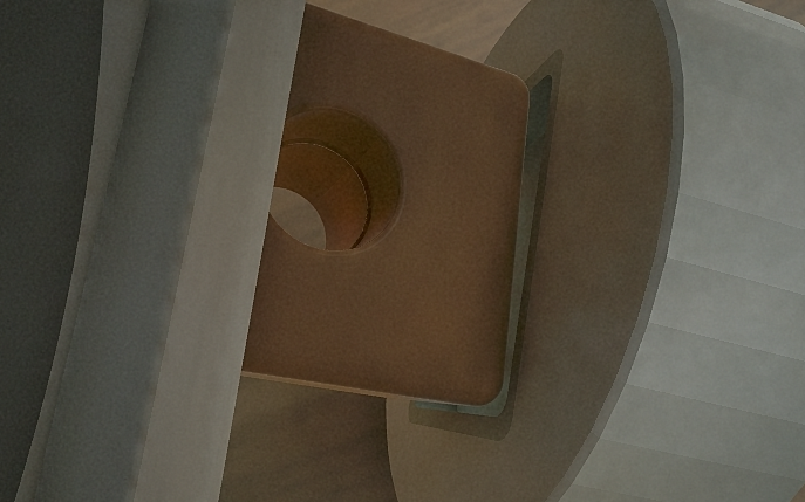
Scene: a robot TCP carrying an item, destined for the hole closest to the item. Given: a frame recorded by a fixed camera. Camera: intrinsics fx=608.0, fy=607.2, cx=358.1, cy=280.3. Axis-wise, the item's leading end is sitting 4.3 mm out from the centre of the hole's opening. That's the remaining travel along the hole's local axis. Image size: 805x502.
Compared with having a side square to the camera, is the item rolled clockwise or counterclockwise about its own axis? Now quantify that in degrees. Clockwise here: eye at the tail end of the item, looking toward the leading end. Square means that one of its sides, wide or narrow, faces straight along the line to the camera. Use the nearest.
17° counterclockwise
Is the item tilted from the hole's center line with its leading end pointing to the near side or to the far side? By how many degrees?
7° to the far side
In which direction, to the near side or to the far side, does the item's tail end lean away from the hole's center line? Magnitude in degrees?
7° to the near side
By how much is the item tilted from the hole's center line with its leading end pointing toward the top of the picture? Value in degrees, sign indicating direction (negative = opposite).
1
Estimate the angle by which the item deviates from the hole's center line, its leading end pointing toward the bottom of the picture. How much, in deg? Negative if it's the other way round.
-1
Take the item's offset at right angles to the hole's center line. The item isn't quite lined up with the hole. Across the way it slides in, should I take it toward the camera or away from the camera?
away
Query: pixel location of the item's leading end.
[461, 256]
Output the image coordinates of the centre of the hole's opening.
[474, 259]
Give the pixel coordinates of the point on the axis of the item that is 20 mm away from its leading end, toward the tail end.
[360, 233]
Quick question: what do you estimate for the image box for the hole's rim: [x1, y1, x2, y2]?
[412, 67, 554, 417]
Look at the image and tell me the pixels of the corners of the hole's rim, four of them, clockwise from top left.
[455, 161], [554, 67], [504, 417], [412, 406]
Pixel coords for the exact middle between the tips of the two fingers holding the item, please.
[175, 206]
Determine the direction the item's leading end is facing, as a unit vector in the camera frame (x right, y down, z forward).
[0.93, 0.20, 0.30]
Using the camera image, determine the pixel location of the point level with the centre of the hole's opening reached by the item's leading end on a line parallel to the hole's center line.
[482, 262]
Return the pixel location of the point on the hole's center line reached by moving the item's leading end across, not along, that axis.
[453, 254]
